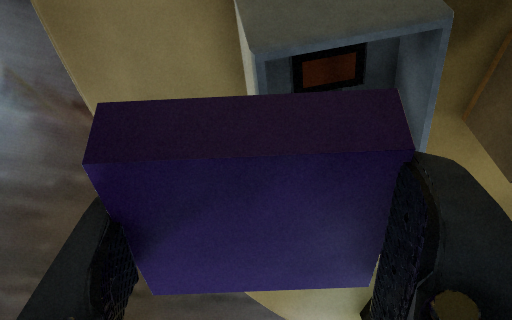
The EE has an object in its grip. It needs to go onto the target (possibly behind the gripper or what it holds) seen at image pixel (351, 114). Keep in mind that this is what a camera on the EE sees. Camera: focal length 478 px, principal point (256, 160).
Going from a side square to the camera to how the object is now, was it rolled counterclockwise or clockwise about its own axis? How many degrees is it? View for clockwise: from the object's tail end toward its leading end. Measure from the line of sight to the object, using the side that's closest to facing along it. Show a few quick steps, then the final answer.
Across its leading end, its midline runs from (133, 187) to (375, 176)
Square to the camera, that would run from (132, 184) to (374, 179)
So it's rolled about 2° counterclockwise
Final answer: counterclockwise, 2 degrees

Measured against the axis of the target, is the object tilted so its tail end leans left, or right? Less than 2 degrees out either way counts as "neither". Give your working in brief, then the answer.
Leading end at (253, 182)
10 mm back along its center line: (254, 213)
If it were straight, that would be at (260, 209)
The difference has a component of 6.9 px left
At about 3.82 px/mm, that's 6.9 / 3.82 = 1.8 mm
Its tail end leans asin(1.8 / 10) = 10° that way, so its leading end points right
Final answer: left

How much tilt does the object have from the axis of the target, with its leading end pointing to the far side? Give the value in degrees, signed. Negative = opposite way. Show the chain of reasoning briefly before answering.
Leading end at (253, 182)
10 mm back along its center line: (254, 213)
If it were straight, that would be at (260, 209)
The difference has a component of 1.9 px to the far side
At about 2.48 px/mm, that's 1.9 / 2.48 = 0.8 mm
Its tail end leans asin(0.8 / 10) = 5° that way, so its leading end points to the near side
Final answer: -5

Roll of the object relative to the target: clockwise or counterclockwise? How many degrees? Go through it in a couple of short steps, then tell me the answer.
Across its leading end, its midline runs from (133, 187) to (375, 176)
Matched to the target, that would run from (135, 190) to (375, 173)
So it's rolled about 3° clockwise
Final answer: clockwise, 3 degrees
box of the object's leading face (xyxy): [96, 87, 397, 244]
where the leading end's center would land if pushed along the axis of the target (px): (241, 128)
